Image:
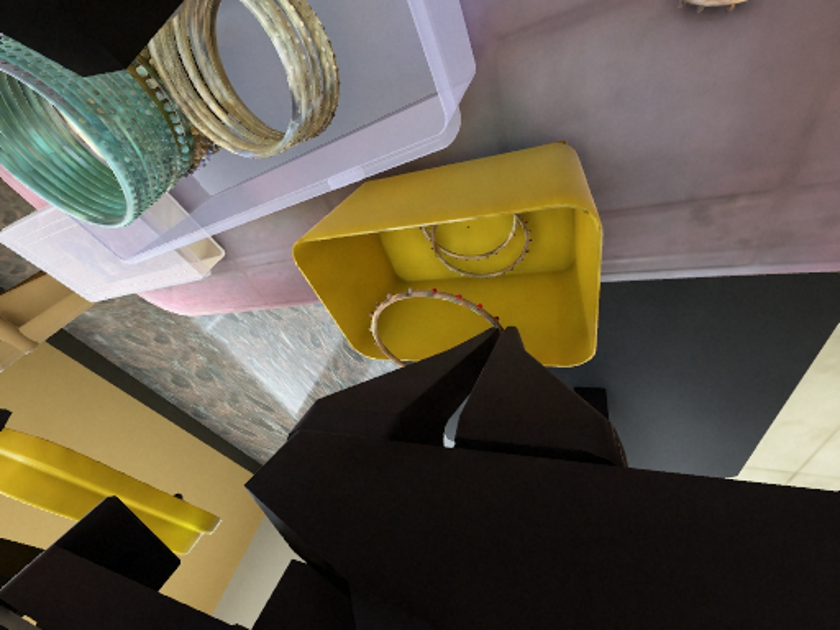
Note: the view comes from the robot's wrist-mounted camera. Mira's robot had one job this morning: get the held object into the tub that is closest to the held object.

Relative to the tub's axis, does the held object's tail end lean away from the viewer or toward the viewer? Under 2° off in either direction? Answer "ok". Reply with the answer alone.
ok
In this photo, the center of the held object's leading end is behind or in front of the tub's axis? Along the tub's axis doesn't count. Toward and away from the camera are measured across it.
In front
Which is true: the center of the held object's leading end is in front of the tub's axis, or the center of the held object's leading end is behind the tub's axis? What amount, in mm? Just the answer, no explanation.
4.0 mm in front
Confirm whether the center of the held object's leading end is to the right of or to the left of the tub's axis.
Right
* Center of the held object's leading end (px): [439, 341]
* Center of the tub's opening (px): [439, 305]
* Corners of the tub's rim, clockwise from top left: [286, 243], [600, 199], [591, 366], [360, 356]
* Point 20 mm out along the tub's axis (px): [427, 338]
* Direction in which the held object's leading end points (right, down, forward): [0.27, -0.71, 0.64]
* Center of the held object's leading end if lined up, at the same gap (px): [425, 343]
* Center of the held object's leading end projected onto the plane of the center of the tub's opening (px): [451, 302]
